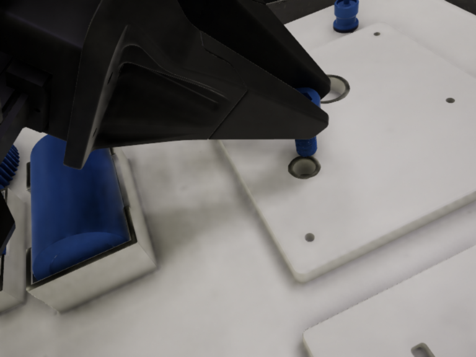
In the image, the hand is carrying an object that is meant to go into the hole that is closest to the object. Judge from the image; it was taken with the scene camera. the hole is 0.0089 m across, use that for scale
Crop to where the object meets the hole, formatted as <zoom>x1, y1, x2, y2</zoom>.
<zoom>270, 100, 370, 200</zoom>
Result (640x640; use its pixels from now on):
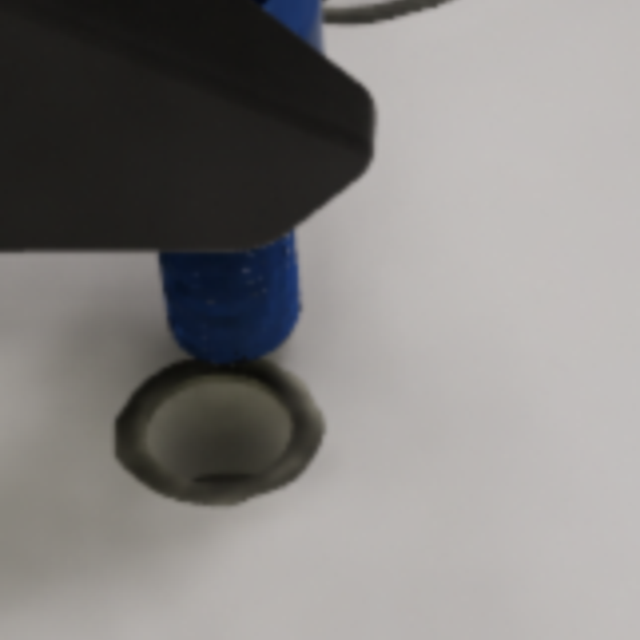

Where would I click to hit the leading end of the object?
(234, 314)

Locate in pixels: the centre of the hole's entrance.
(217, 427)

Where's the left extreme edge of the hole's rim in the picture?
(143, 433)

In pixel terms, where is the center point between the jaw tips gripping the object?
(324, 72)

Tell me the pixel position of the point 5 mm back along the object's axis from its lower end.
(228, 265)

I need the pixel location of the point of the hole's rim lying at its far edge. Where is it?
(214, 373)

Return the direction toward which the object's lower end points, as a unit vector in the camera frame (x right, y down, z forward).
[0.22, 0.54, 0.81]

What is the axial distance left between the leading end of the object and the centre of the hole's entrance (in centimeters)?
0.23 cm

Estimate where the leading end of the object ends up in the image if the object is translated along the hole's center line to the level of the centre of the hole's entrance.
(235, 339)

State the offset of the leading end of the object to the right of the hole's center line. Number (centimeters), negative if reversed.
0.15

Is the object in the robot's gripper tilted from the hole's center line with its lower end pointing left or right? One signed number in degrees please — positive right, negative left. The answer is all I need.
2

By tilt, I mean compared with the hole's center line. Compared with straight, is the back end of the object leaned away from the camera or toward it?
Toward the camera

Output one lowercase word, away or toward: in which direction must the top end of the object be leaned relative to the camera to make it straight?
away

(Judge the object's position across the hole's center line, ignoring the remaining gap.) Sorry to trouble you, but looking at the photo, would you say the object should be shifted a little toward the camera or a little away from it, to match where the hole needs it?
toward

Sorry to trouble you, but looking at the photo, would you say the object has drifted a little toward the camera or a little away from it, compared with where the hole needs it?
away
